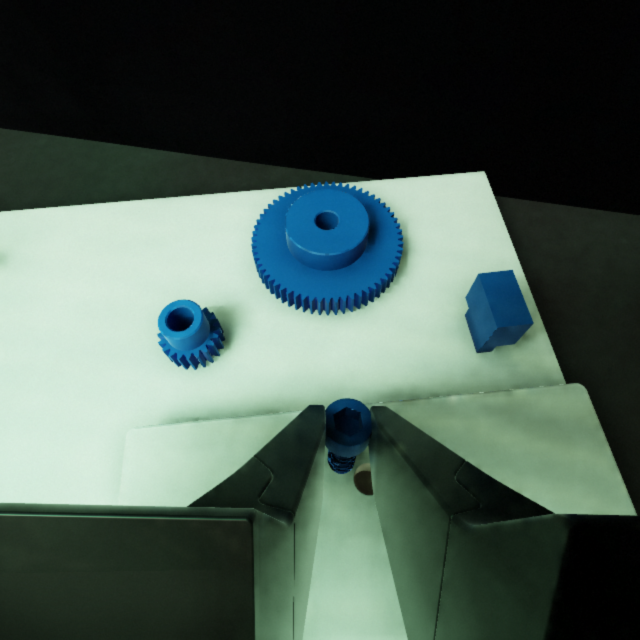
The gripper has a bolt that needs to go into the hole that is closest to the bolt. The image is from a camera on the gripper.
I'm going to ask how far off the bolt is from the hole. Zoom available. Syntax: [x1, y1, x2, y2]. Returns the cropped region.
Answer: [290, 400, 420, 530]
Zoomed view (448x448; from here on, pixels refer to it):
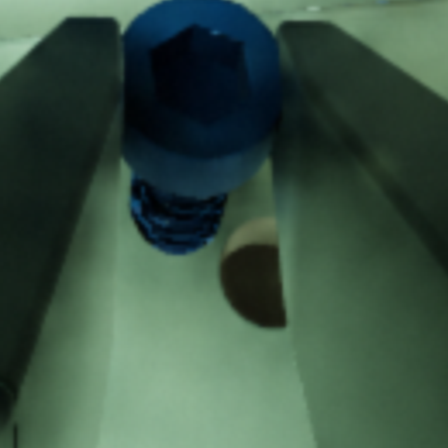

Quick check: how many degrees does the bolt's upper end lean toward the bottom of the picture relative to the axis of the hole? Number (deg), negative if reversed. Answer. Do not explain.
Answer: -8.7

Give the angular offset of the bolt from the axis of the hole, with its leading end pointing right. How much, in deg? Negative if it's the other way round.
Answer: -2.2

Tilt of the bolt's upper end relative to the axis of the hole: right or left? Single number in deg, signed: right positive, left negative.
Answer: 2.2

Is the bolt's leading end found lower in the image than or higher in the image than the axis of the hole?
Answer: higher

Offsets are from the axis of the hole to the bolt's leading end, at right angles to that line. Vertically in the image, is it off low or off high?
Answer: High

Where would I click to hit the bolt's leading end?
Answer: (176, 206)

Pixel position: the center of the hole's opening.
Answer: (272, 271)

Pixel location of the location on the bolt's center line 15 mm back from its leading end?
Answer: (187, 142)

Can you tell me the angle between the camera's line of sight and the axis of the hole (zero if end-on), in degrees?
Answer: 9.3

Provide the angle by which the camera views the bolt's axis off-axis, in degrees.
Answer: 19.0

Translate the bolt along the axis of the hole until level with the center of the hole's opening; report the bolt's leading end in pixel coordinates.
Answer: (174, 215)

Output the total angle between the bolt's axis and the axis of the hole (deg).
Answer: 8.9
